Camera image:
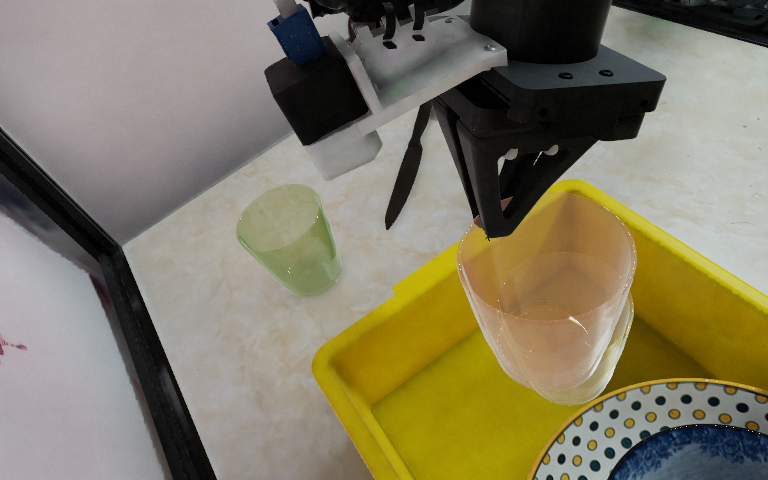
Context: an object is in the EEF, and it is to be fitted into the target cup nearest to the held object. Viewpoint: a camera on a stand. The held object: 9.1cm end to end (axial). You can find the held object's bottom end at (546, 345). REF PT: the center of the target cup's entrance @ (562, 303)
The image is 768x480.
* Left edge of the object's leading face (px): (494, 345)
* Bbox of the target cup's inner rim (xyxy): [499, 254, 629, 359]
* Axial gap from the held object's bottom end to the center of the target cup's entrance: 2 mm
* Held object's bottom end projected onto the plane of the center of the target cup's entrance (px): (546, 347)
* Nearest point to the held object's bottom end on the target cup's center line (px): (561, 300)

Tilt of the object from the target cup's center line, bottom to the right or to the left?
Left

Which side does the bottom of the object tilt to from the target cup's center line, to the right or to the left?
Left

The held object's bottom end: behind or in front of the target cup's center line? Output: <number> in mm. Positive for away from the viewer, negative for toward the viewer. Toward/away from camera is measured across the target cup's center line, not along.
-31

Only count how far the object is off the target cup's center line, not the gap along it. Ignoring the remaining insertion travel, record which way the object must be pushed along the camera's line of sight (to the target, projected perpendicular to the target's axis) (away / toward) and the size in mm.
Away, 31 mm

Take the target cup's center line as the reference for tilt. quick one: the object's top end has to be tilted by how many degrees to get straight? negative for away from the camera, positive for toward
+2°

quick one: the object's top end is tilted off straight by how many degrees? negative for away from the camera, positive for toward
-2°
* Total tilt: 3 degrees
